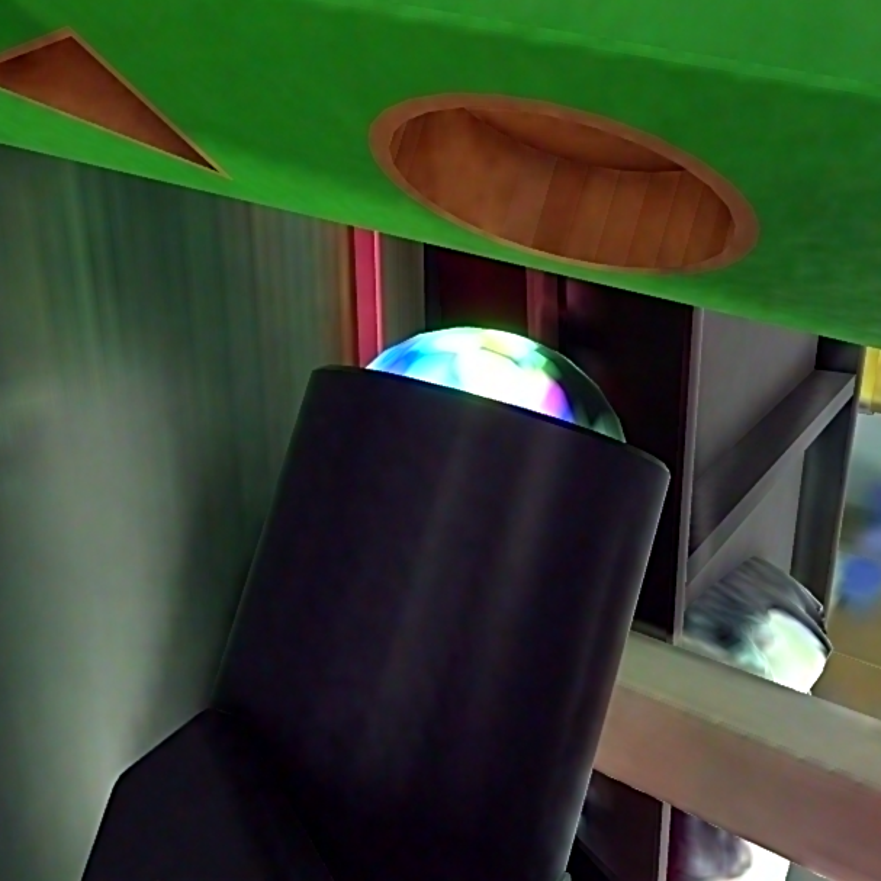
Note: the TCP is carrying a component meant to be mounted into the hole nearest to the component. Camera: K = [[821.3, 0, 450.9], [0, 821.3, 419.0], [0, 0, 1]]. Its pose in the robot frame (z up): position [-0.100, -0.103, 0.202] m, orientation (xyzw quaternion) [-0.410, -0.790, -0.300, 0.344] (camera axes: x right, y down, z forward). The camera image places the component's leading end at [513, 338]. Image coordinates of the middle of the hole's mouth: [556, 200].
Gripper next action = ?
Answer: Move the component 6 mm away from the camera. Then push it straight in.
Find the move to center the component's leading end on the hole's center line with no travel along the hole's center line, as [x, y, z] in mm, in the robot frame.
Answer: [-1.4, 4.7, -2.9]
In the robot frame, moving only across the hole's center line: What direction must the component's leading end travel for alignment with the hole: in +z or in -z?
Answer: -z
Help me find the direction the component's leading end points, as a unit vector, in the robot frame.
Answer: [-0.96, -0.27, -0.01]
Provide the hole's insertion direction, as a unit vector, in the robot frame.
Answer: [-0.96, -0.28, 0.00]
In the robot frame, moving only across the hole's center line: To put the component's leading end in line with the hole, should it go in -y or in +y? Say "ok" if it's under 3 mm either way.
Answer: +y
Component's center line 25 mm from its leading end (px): [456, 537]
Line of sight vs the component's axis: 78 degrees
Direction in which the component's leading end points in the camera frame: [0.28, -0.96, 0.09]
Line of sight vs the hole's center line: 69 degrees
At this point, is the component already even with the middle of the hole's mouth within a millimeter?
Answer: No
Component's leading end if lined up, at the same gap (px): [512, 347]
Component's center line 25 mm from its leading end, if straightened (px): [454, 537]
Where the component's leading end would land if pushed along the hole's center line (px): [559, 184]
